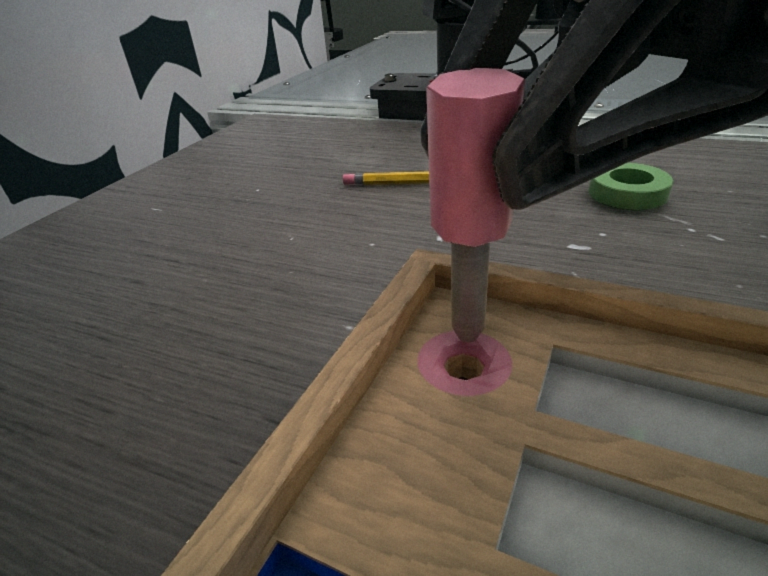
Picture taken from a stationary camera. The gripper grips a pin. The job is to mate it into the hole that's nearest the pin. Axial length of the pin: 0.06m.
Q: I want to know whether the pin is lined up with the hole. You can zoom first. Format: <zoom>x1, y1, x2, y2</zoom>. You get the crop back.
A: <zoom>360, 220, 550, 410</zoom>
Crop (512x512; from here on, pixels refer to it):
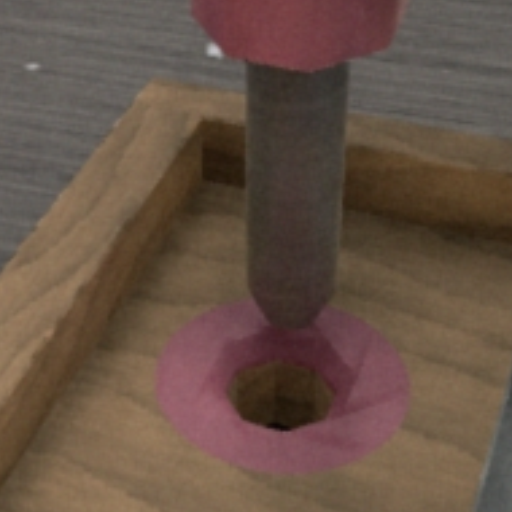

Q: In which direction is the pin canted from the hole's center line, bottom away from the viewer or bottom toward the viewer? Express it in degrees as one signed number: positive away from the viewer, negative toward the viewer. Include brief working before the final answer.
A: Bottom at (290, 311)
30 mm back along its center line: (298, 34)
If it were straight, that would be at (302, 17)
The difference has a component of 15.9 px toward the viewer
At about 6.25 px/mm, that's 15.9 / 6.25 = 2.5 mm
Its top leans asin(2.5 / 30) = 5° that way, so its bottom points away from the viewer
=> 5

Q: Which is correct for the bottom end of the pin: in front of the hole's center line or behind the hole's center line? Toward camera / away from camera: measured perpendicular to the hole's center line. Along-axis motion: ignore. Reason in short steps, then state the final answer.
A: Bottom at (290, 311), hole at (280, 378)
Gap along the axis ≈ 1.8 mm
Pushed straight in, it lands at (289, 326)
Its miss has a component of 52.7 px away from the viewer
Scale that way ≈ 7.59 px/mm
Offset = 52.7 / 7.59 = 6.9 mm
=> behind

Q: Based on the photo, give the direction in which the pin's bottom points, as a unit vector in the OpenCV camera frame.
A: [0.09, 0.76, 0.64]
